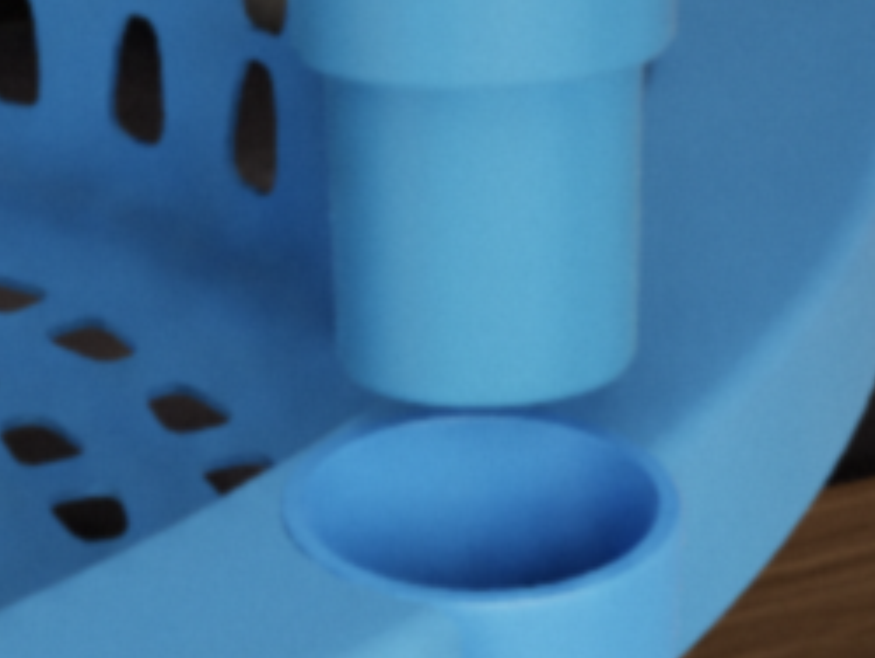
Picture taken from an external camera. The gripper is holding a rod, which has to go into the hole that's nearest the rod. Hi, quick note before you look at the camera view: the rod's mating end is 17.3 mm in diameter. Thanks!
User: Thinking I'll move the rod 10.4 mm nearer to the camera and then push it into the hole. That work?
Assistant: No. Swing the rod's top 8° nearer to the camera, pivoting on its leading end. Then make that move, and guide it straight in.
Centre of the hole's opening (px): [480, 499]
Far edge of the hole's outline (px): [481, 417]
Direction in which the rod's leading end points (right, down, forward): [0.04, 0.88, 0.48]
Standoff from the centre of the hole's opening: 3.3 mm
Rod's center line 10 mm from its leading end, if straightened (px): [488, 197]
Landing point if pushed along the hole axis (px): [486, 411]
